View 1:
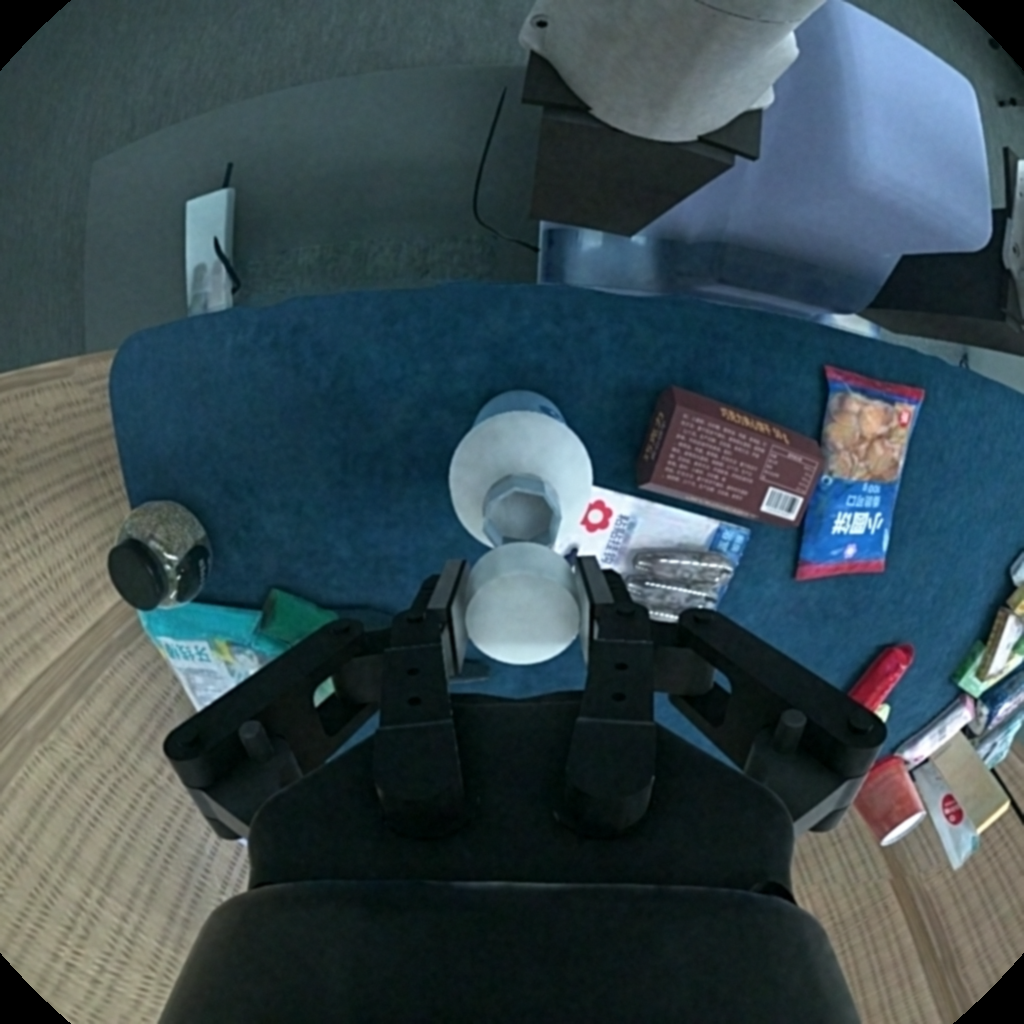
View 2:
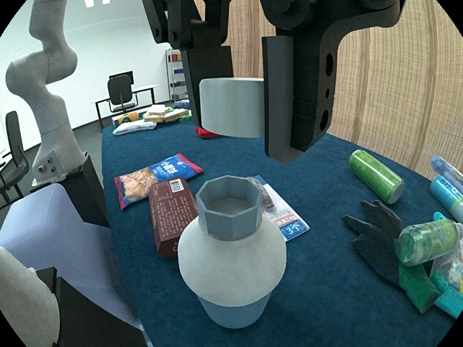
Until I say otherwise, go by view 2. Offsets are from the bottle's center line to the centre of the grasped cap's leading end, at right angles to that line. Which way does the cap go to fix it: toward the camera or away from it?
Toward the camera, 6.5 mm.
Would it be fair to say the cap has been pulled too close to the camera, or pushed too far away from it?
pushed
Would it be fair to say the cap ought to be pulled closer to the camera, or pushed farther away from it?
pulled
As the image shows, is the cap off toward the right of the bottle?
Yes
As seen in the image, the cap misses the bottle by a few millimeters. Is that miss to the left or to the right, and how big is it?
To the right, 7.7 mm
